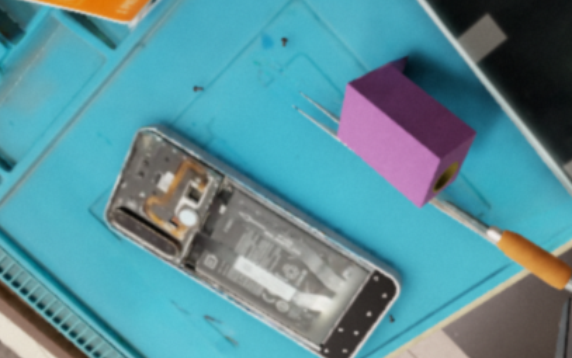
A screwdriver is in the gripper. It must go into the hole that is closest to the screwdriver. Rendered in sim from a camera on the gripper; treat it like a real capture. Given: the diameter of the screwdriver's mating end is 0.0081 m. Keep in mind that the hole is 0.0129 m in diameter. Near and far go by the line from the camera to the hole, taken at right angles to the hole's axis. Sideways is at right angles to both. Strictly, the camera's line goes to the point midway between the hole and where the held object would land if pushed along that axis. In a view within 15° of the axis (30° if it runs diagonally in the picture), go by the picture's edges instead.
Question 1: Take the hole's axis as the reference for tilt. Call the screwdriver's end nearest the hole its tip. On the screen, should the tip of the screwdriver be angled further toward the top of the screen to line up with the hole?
Yes
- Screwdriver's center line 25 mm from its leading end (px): (500, 236)
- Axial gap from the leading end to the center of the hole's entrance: 6.9 mm
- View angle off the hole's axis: 75.3°

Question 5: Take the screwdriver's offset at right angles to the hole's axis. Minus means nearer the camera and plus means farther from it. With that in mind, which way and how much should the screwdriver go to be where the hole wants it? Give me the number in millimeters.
+7.4 mm

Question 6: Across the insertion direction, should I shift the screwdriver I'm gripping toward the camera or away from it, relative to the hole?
I should shift it away from the camera.
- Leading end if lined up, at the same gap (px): (458, 188)
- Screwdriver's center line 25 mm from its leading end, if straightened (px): (495, 244)
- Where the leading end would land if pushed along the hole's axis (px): (429, 188)
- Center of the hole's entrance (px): (445, 177)

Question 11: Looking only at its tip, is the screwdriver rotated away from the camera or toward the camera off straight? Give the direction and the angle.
Toward the camera, 7.7°

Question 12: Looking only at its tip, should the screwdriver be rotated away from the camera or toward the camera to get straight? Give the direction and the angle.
Away from the camera, 7.7°
